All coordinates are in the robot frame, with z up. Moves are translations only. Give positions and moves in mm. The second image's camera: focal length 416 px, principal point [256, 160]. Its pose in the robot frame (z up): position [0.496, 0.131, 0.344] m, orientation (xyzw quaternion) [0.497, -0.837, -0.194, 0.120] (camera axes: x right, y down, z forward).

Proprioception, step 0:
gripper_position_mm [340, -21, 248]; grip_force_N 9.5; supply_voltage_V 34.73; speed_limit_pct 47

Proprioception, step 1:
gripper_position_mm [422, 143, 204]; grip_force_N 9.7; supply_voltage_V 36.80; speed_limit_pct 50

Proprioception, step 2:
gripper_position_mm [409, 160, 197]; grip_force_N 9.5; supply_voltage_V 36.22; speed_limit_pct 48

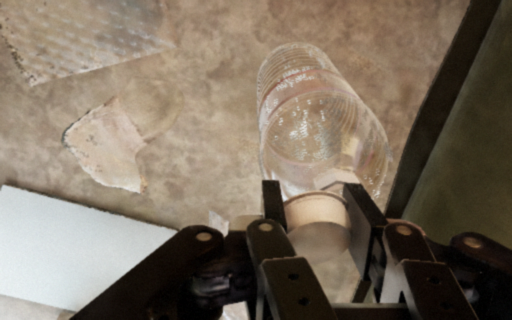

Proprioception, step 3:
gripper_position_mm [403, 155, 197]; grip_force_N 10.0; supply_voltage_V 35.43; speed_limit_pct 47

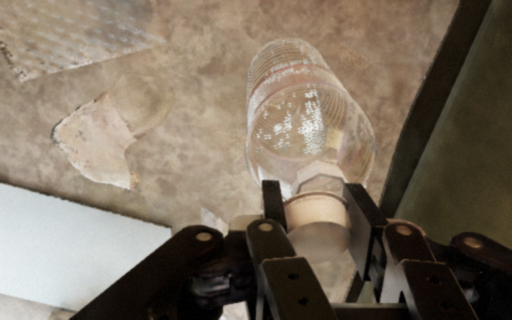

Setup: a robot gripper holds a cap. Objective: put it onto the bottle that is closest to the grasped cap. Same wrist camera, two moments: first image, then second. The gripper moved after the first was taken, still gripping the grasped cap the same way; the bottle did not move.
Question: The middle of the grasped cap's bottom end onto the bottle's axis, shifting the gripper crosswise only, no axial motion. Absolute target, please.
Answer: [402, 149, 197]
